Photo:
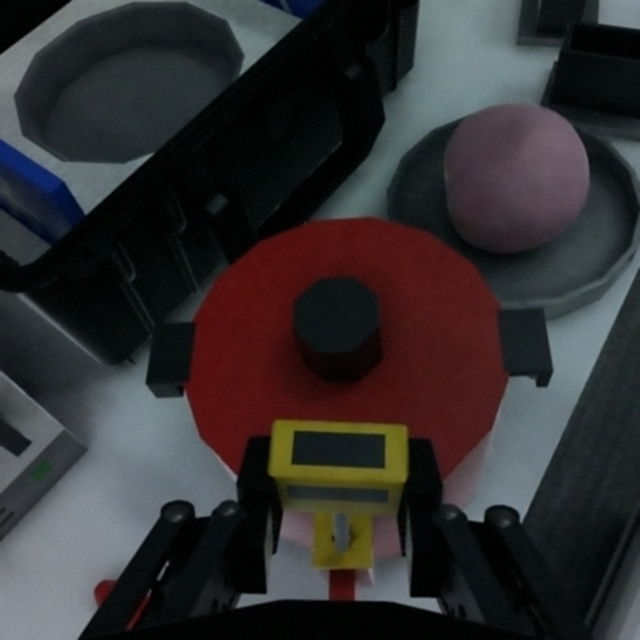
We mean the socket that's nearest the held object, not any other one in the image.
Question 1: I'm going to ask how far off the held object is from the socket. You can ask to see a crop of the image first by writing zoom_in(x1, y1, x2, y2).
zoom_in(270, 500, 380, 610)
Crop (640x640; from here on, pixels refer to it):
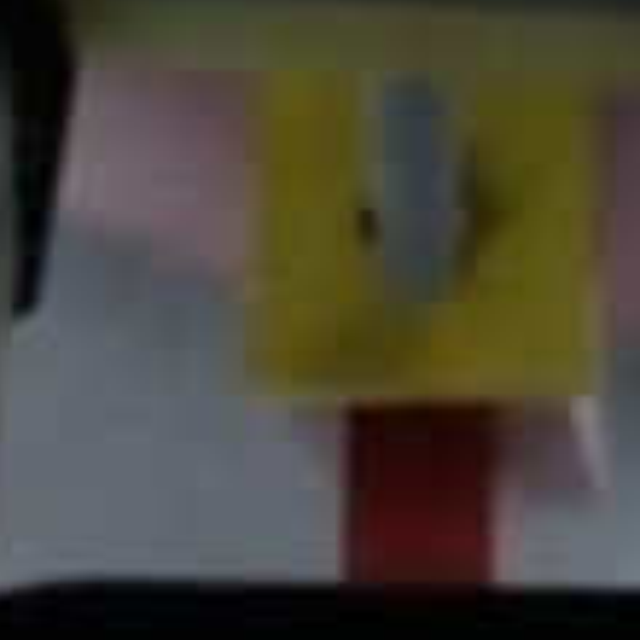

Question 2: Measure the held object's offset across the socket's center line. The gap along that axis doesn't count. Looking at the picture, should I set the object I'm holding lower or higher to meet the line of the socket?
higher

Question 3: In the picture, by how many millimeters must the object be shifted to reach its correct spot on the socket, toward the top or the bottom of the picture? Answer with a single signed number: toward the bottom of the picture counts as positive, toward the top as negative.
-4.8 mm

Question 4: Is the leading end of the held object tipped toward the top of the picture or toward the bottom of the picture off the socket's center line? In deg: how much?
5° down

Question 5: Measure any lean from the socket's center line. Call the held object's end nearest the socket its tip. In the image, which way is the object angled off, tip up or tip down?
Tip down

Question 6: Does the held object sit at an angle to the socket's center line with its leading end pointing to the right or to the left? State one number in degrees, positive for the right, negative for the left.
-5
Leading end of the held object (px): (419, 300)
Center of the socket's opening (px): (420, 213)
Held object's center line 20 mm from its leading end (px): (415, 173)
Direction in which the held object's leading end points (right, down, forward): [0.04, 0.57, 0.82]

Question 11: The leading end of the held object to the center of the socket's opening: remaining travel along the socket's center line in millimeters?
Unclear from nearly end-on: probably 0 to 18 mm. A look from the side would settle it.
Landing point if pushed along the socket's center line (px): (422, 308)
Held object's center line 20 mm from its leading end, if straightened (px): (379, 207)
